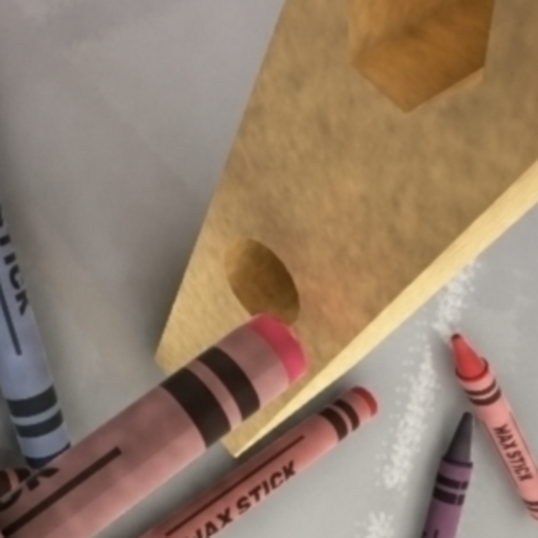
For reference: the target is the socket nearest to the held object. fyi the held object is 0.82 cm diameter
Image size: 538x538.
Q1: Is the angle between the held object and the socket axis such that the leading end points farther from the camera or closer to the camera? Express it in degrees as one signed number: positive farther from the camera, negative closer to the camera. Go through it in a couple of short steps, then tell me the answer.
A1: If it were straight, the held object would be seen about 59° from end-on
It's seen about 67° from end-on
Its rear end leans 67 - 59 = 8° farther from the camera, so its leading end points closer to the camera
Final answer: -8

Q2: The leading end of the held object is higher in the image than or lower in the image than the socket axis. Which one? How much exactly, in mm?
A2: 6.8 mm lower

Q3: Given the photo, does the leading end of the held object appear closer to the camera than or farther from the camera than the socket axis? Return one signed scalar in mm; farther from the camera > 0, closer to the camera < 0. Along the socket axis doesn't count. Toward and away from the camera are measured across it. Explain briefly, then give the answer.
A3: Leading end at (283, 342), socket at (259, 284)
Gap along the axis ≈ 6.2 mm
Pushed straight in, it lands at (322, 313)
Its miss has a component of 34.2 px closer to the camera
Scale that way ≈ 5.03 px/mm
Offset = 34.2 / 5.03 = 6.8 mm
Final answer: -6.8

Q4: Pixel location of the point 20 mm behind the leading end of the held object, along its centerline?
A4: (132, 453)

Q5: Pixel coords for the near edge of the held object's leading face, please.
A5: (297, 334)

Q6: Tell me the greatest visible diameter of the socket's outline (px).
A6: 104

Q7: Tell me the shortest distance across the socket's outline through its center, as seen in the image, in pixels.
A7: 58
